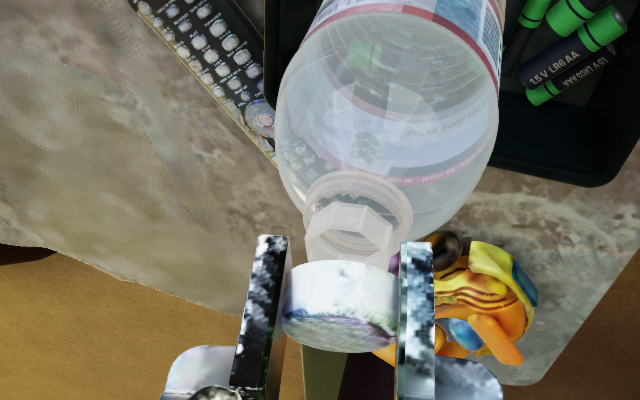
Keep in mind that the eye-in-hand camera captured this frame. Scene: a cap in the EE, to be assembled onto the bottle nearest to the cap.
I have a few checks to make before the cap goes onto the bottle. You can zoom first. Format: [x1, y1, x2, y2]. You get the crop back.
[230, 110, 480, 360]
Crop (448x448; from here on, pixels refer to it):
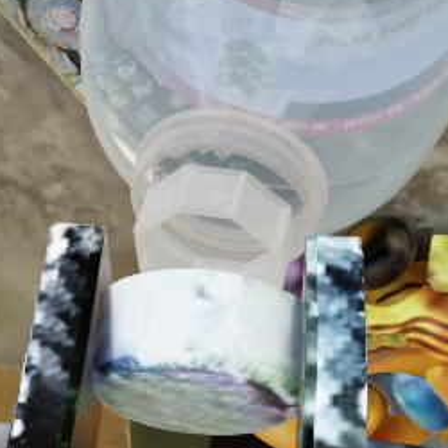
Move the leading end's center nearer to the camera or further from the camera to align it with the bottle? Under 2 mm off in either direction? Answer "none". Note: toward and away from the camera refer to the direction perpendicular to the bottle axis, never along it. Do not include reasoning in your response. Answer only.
further
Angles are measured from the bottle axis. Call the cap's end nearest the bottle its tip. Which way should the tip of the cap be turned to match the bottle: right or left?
Right
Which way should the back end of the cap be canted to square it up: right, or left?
It should be canted left.
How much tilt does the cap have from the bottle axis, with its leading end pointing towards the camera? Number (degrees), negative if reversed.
12
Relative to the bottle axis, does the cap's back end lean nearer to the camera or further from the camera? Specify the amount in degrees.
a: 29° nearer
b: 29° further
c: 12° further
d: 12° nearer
c
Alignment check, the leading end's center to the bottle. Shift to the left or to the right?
left
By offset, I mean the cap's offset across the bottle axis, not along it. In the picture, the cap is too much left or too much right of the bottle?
Too much right
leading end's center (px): (204,316)
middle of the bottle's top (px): (208,259)
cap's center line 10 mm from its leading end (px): (197,394)
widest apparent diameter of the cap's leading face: 220 px
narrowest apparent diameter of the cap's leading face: 89 px
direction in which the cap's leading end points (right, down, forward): [0.10, -0.85, 0.52]
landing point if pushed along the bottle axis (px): (227,231)
